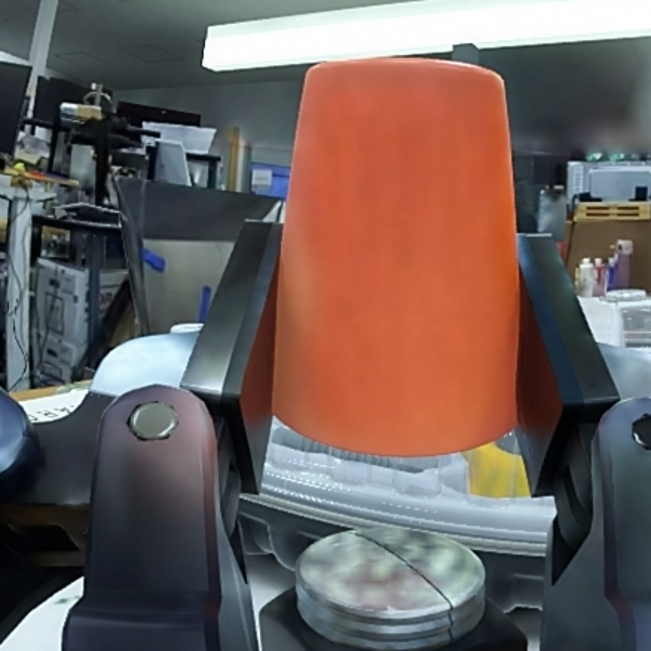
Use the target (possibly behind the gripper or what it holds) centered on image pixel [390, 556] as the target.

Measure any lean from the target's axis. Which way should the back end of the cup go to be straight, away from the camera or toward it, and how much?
Away from the camera, 7 degrees.
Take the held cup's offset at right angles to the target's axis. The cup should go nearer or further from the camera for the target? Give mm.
Nearer, 4 mm.
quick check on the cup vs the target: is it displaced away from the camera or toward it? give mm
away from the camera, 4 mm
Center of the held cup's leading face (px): (394, 401)
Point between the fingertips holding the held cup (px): (396, 272)
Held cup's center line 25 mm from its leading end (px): (398, 251)
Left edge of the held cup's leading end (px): (266, 392)
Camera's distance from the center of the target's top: 10.6 cm
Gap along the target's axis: 28 mm
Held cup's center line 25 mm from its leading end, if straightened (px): (398, 249)
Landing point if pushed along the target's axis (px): (390, 545)
